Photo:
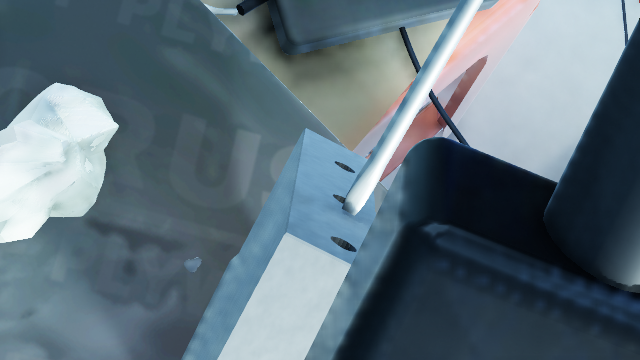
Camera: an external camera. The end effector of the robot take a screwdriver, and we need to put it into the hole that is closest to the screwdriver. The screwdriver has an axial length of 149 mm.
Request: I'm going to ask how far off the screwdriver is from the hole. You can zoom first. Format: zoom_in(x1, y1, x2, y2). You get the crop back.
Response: zoom_in(250, 90, 450, 290)
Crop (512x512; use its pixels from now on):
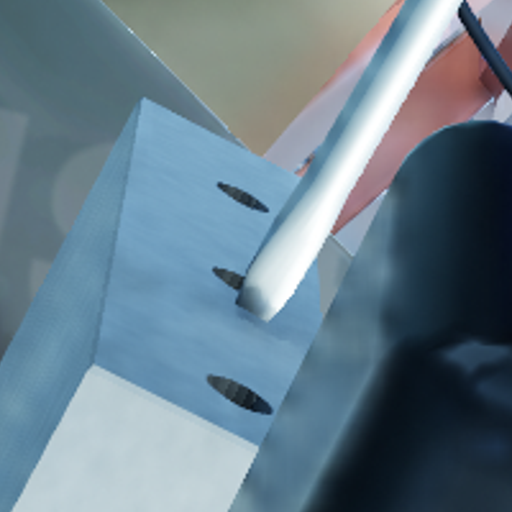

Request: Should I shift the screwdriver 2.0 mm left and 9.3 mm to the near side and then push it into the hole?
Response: No. That move goes the wrong way. Shift the screwdriver 2.0 mm left and 9.3 mm to the far side. Then slide it straight in.

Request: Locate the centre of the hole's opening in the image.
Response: [241, 284]

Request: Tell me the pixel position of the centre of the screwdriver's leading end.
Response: [251, 312]

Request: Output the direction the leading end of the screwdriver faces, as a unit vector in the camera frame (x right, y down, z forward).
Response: [-0.48, 0.84, 0.24]

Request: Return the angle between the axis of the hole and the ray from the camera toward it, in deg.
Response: 75°

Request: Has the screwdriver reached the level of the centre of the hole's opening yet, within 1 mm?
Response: Yes

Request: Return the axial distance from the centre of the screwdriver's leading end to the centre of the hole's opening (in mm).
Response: 0.7 mm

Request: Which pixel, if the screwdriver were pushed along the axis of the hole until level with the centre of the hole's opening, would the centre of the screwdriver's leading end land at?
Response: [247, 319]
